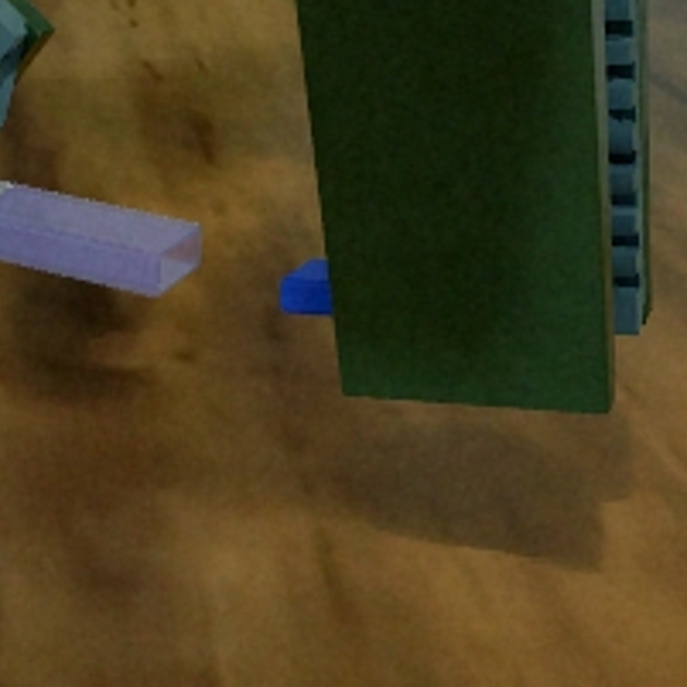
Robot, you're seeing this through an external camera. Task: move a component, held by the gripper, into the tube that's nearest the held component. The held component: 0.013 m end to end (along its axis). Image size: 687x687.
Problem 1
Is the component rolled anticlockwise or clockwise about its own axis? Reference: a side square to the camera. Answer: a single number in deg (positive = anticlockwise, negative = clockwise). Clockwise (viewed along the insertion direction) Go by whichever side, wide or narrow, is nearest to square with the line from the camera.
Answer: 15

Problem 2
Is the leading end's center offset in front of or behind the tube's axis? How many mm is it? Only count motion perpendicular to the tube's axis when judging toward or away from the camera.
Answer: behind, 0.1 mm

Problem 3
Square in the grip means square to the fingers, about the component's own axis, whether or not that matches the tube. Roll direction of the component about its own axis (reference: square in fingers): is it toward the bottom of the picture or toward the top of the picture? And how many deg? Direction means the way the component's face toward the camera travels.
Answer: up, 10°
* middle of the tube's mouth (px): (179, 260)
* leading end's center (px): (295, 285)
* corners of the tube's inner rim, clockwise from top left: (160, 257), (200, 229), (198, 263), (158, 292)
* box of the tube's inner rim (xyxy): [158, 229, 200, 292]
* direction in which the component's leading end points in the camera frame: [-0.89, -0.06, 0.44]
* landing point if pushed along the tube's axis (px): (180, 258)
